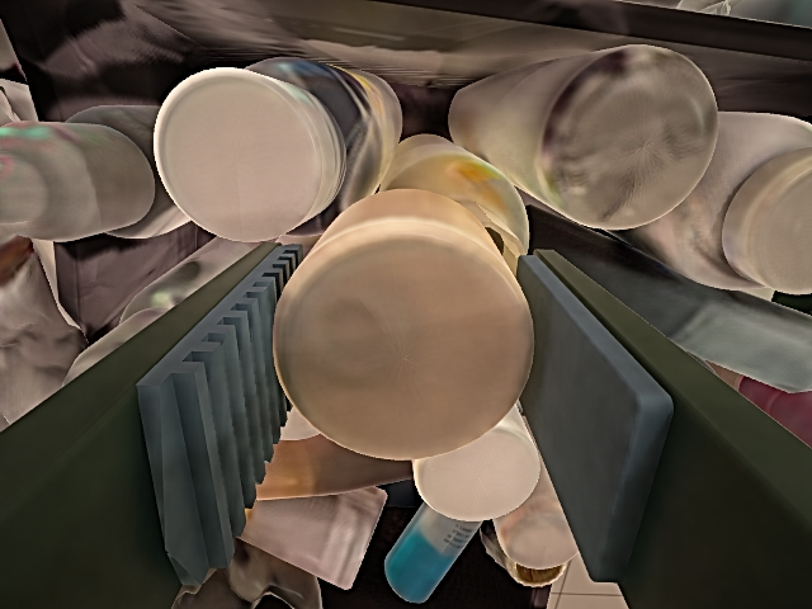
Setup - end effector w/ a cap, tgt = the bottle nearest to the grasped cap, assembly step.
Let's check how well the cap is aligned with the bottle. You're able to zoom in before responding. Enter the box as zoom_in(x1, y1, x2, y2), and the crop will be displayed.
zoom_in(180, 40, 650, 510)
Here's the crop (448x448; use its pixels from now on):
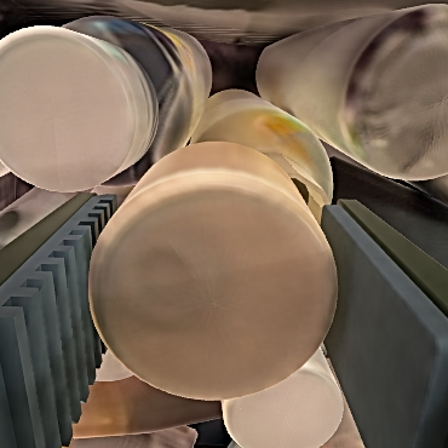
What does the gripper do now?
Move the cap 13.7 mm right and 11.5 mm away from the camera. Then slide it straight on.
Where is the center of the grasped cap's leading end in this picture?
(216, 233)
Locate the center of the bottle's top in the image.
(274, 232)
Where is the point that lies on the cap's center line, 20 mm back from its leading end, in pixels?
(216, 270)
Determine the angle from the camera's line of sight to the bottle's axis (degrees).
22°
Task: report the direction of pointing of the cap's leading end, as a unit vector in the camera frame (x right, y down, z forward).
[0.00, -0.37, 0.93]
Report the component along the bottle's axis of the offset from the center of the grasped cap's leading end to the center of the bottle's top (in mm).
20.9 mm
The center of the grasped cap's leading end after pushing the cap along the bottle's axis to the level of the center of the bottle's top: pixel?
(214, 205)
